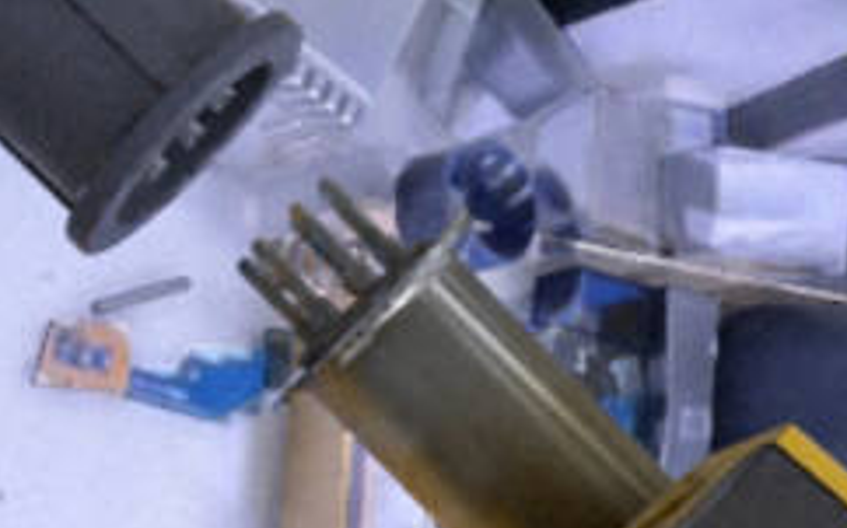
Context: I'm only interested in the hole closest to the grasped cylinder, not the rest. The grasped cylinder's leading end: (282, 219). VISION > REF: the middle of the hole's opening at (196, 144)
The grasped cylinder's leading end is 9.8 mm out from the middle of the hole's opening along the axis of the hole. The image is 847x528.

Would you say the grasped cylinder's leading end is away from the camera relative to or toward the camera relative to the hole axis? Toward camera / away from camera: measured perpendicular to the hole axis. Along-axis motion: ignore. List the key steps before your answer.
Leading end at (282, 219), hole at (196, 144)
Gap along the axis ≈ 9.8 mm
Pushed straight in, it lands at (214, 153)
Its miss has a component of 19.3 px away from the camera
Scale that way ≈ 1.58 px/mm
Offset = 19.3 / 1.58 = 12.2 mm
Answer: Away

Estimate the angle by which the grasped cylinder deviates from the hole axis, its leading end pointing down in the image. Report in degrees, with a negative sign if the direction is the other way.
-2

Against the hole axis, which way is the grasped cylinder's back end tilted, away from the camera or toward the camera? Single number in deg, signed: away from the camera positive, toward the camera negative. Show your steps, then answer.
If it were straight, the grasped cylinder would be seen about 85° from end-on
It's seen about 86° from end-on
Its back end leans 86 - 85 = 1° away from the camera, so its leading end points toward the camera
Answer: 1

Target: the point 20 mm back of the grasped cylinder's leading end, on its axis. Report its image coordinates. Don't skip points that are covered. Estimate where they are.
(417, 358)

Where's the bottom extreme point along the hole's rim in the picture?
(118, 224)

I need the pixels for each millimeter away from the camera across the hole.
1.7

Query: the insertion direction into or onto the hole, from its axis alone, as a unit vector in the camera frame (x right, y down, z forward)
[-0.72, -0.70, -0.01]

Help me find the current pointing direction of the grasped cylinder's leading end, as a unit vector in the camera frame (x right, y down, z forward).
[-0.70, -0.72, -0.04]
